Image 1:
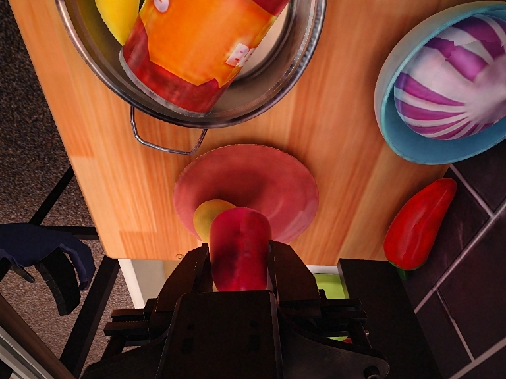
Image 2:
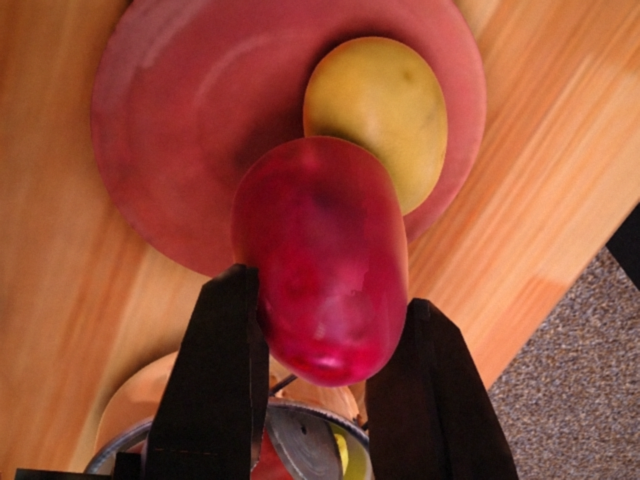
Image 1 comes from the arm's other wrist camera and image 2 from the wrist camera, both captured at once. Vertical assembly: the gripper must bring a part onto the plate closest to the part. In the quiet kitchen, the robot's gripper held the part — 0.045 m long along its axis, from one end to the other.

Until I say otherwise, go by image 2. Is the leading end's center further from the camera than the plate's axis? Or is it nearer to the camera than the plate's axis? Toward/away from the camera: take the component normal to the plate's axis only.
Further
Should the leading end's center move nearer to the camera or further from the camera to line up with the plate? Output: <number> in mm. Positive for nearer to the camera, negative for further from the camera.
5
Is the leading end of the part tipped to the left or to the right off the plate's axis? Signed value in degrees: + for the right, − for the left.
2
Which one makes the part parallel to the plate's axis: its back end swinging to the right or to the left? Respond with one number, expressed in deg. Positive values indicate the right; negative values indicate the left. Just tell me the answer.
2
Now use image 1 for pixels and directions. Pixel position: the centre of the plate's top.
[246, 204]
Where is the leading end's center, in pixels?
[242, 231]
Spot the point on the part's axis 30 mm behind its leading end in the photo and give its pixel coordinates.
[242, 273]
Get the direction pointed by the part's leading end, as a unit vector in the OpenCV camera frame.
[-0.03, -0.63, 0.77]
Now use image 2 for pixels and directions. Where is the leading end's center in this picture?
[310, 213]
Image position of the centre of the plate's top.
[293, 133]
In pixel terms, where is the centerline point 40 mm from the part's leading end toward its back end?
[332, 344]
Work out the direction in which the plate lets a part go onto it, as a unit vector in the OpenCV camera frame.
[-0.14, -0.60, 0.79]
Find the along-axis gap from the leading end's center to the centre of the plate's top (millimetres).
28 mm
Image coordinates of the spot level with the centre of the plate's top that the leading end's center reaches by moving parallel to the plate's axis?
[295, 150]
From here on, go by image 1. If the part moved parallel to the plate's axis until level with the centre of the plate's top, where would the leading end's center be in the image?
[243, 199]
